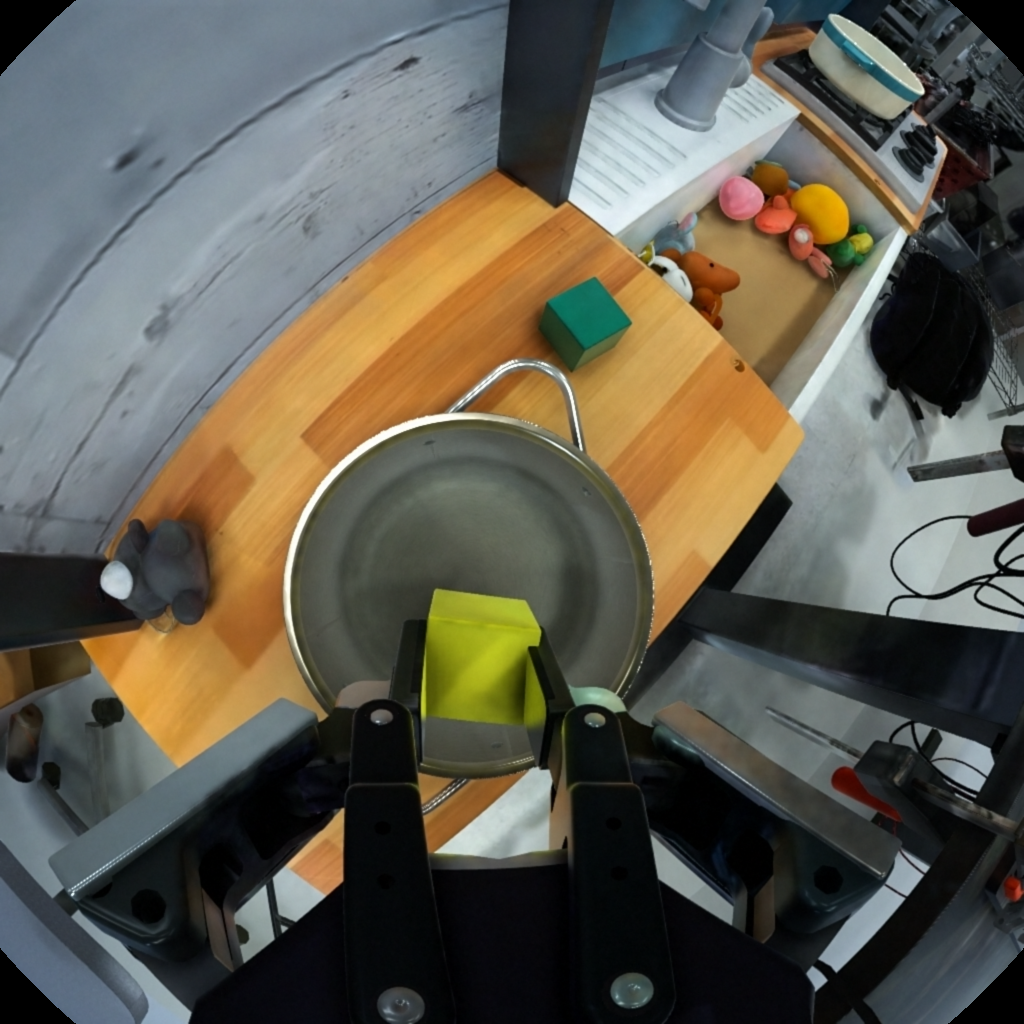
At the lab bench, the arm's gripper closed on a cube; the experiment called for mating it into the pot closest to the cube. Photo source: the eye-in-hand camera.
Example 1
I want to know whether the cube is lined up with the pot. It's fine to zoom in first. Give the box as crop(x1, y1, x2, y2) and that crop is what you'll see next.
crop(300, 320, 910, 930)
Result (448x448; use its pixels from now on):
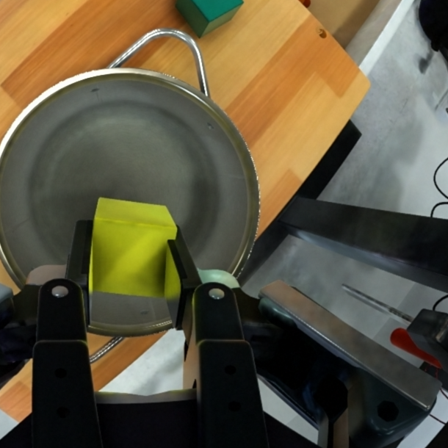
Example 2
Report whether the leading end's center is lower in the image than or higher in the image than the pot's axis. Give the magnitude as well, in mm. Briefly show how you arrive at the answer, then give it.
Leading end at (128, 232), pot at (123, 209)
Gap along the axis ≈ 5.4 mm
Pushed straight in, it lands at (128, 230)
Its miss has a component of 21.2 px down in the image
Scale that way ≈ 2.19 px/mm
Offset = 21.2 / 2.19 = 9.7 mm
Answer: Lower, 9.7 mm
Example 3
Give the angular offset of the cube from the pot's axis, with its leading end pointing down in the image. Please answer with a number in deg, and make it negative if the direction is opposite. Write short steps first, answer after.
Leading end at (128, 232)
20 mm back along its center line: (129, 250)
If it were straight, that would be at (128, 243)
The difference has a component of 7.2 px down in the image
At about 2.54 px/mm, that's 7.2 / 2.54 = 2.8 mm
Its tail end leans asin(2.8 / 20) = 8° that way, so its leading end points up in the image
Answer: -8
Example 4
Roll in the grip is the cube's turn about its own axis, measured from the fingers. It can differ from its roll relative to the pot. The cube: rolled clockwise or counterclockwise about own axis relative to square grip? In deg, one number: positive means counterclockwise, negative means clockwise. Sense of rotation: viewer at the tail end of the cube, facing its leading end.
-6
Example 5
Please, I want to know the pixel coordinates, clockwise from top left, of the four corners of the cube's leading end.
(99, 196), (166, 205), (155, 265), (91, 258)
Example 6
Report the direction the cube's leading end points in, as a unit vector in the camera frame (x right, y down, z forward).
[-0.11, -0.08, 0.99]
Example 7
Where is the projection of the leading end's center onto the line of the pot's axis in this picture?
(123, 211)
